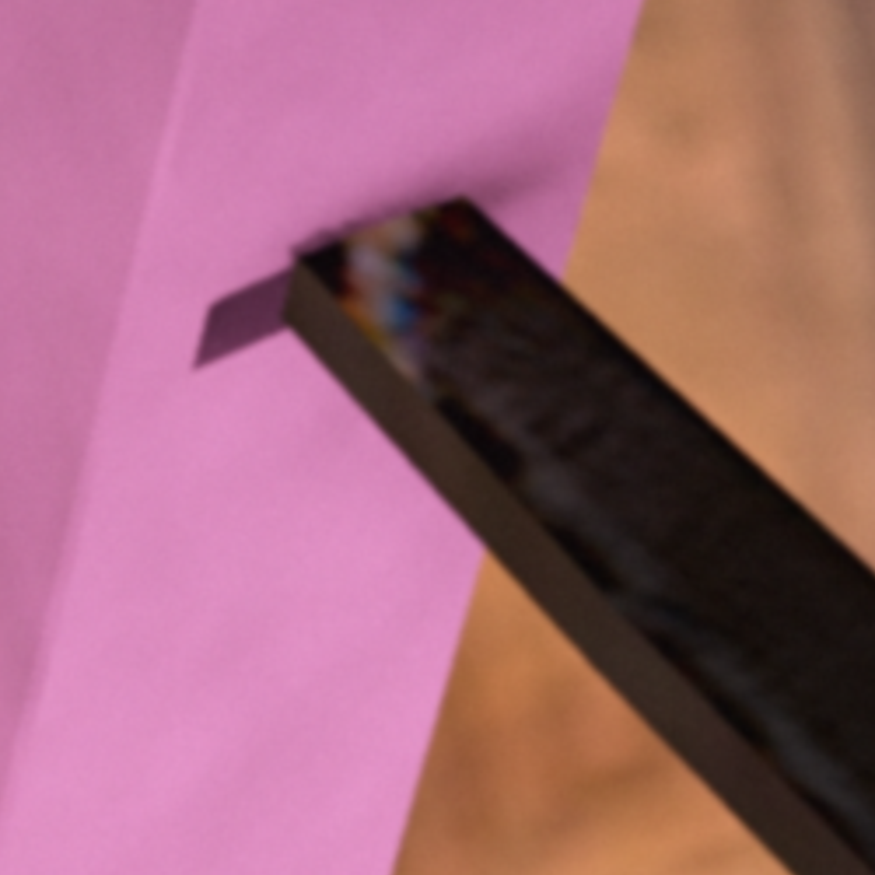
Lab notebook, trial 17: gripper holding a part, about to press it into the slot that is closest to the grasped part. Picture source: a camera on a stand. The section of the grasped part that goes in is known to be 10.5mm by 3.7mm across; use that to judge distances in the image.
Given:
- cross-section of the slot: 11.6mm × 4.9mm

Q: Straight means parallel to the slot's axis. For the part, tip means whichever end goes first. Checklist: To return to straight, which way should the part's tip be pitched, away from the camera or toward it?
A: The tip should be pitched 6° toward the camera.
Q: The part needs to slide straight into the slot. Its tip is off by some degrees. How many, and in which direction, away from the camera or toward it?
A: 6 degrees, away from the camera.
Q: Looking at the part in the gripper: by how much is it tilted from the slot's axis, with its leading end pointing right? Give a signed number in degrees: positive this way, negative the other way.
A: -6
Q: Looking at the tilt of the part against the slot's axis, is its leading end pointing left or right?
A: left
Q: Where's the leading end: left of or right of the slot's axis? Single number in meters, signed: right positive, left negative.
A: 0.0025
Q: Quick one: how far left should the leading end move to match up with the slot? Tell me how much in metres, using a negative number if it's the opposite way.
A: 0.0025
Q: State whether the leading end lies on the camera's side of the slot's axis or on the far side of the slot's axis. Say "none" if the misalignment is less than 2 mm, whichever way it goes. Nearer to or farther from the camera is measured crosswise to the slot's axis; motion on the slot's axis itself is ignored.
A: none
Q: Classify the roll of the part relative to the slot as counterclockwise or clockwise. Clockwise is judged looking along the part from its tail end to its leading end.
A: clockwise
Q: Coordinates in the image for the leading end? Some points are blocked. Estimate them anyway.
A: [372, 255]
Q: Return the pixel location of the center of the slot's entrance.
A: [316, 285]
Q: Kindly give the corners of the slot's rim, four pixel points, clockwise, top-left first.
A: [208, 302], [441, 198], [421, 270], [190, 374]
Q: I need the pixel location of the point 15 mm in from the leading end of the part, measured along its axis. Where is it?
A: [598, 484]
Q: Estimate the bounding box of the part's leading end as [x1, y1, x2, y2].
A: [278, 191, 466, 320]
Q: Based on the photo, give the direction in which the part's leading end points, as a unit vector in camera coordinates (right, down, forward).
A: [-0.60, -0.62, 0.51]
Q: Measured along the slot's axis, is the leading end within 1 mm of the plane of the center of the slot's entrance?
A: yes
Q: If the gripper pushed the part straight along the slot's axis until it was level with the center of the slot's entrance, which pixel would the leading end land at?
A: [361, 241]
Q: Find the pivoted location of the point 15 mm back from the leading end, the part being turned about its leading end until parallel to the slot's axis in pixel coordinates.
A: [580, 521]
